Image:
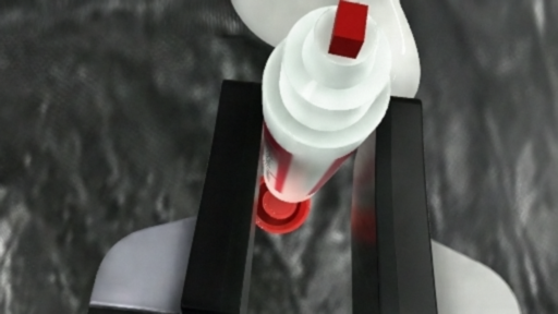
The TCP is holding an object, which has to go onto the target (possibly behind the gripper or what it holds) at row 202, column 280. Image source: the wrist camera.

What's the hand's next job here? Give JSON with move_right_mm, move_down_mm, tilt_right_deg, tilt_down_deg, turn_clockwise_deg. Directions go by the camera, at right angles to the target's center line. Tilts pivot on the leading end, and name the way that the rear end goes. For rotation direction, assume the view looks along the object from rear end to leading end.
{"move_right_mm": -3.5, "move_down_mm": 8.3, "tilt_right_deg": 3, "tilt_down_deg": 5, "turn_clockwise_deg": 0}
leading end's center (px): [293, 173]
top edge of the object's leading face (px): [293, 144]
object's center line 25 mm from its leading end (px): [298, 160]
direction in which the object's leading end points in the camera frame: [-0.02, 0.15, 0.99]
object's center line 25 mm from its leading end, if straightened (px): [303, 168]
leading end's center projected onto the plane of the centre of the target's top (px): [292, 173]
